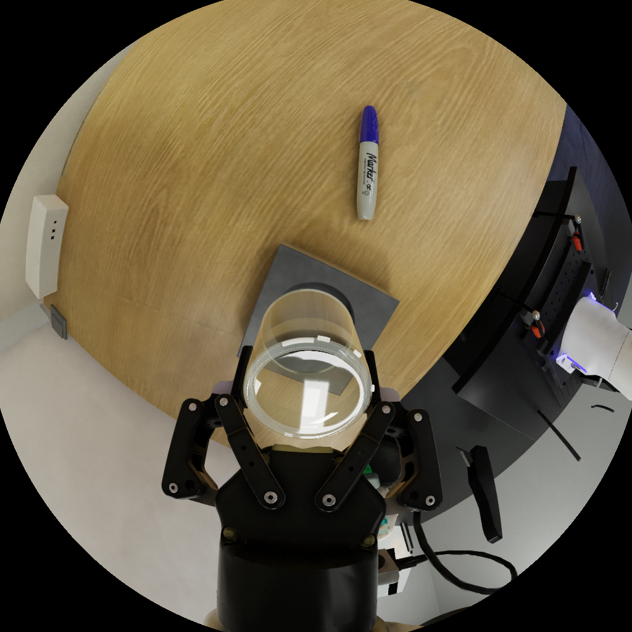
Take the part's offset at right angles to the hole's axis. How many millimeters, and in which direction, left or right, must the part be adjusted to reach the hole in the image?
5.0 mm, right
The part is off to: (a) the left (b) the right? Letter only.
a
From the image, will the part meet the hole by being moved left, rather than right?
No
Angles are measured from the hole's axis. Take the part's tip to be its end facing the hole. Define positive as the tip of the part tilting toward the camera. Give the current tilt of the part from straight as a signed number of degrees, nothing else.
-2
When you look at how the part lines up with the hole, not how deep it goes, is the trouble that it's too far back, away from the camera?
No
